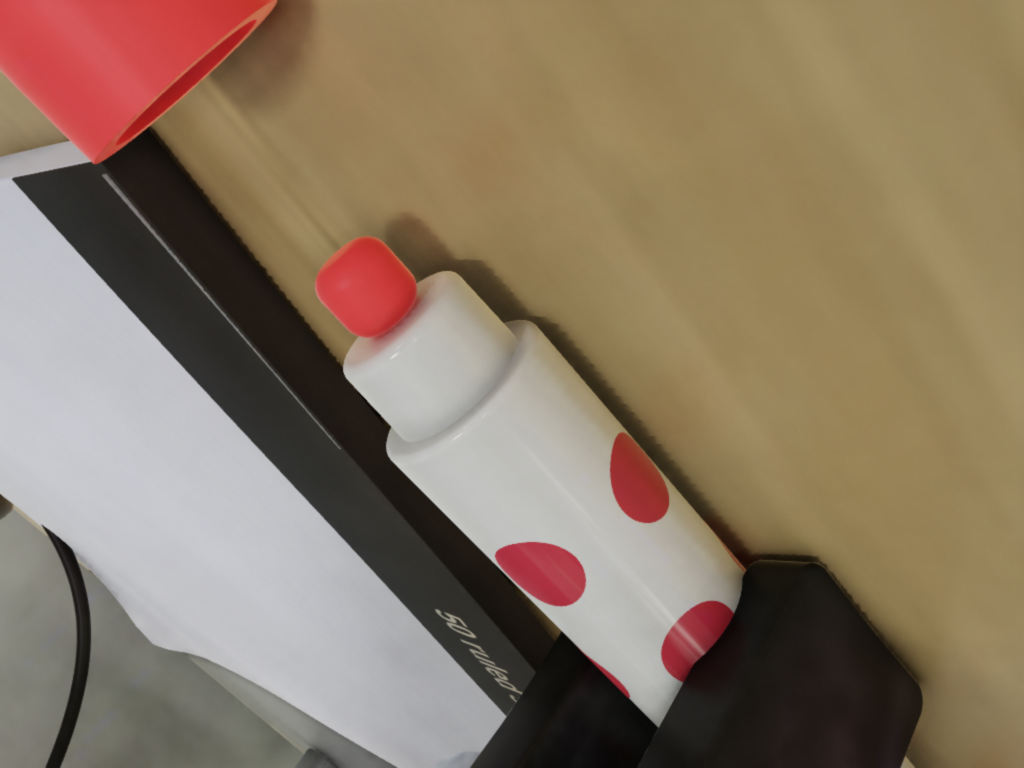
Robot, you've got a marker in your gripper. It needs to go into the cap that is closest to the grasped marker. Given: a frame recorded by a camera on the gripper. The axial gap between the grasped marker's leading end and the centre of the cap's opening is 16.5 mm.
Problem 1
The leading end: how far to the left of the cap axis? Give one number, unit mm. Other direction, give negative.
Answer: 0.5
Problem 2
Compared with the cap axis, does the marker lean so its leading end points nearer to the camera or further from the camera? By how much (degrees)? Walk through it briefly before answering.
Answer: If it were straight, the marker would be seen about 98° from end-on
It's seen about 98° from end-on
Its tail end leans 98 - 98 = 0°
Answer: 0 degrees
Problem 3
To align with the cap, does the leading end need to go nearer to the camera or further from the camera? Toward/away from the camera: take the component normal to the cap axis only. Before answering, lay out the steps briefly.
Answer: Leading end at [337, 255], cap at [186, 82]
Gap along the axis ≈ 16.5 mm
Pushed straight in, it lands at [183, 90]
Its miss has a component of 3.3 px further from the camera
Scale that way ≈ 1.06 px/mm
Offset = 3.3 / 1.06 = 3.1 mm
Answer: nearer
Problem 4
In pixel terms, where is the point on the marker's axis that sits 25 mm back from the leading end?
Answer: [529, 463]
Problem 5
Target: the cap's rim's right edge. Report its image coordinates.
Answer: [257, 19]
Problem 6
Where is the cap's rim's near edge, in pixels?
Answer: [181, 76]
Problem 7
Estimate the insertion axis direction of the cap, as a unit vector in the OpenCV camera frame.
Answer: [-0.63, -0.70, -0.35]
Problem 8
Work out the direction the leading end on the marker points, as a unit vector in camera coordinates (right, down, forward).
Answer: [-0.62, -0.70, -0.35]
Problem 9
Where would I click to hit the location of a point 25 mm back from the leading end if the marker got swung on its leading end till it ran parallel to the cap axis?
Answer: [530, 463]
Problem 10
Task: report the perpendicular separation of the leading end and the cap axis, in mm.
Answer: 3.2
